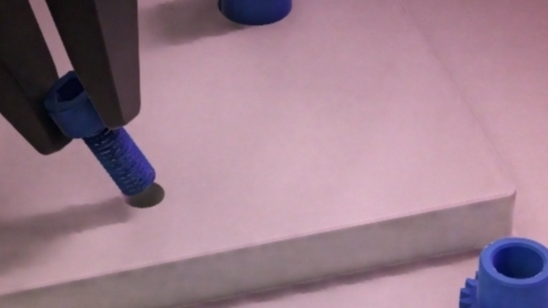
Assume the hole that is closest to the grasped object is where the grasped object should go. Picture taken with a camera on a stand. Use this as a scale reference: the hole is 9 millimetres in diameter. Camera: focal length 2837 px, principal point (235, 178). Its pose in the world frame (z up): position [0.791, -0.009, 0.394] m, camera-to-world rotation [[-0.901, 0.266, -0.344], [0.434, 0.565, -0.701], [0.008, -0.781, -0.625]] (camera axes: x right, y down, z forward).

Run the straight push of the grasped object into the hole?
No. Swing the grasped object's top 28° right, pivoting on its leading end. Move the grasped object 0.7 mm right and 3.3 mm away from the camera. Then push it straight in.
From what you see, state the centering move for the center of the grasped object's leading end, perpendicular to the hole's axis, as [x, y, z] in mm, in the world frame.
[-2.0, -2.7, 0.0]
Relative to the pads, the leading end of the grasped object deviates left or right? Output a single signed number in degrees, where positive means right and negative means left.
-3
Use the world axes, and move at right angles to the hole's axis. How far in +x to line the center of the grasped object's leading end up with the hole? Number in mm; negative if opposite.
-2.0
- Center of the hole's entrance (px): (142, 193)
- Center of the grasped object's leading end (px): (139, 182)
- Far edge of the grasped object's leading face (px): (138, 169)
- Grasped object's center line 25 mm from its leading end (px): (80, 98)
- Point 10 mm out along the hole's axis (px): (142, 156)
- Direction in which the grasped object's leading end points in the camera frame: [0.46, 0.68, 0.58]
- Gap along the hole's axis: 5.7 mm
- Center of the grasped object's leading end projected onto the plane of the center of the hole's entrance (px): (139, 203)
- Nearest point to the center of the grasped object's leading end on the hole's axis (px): (142, 172)
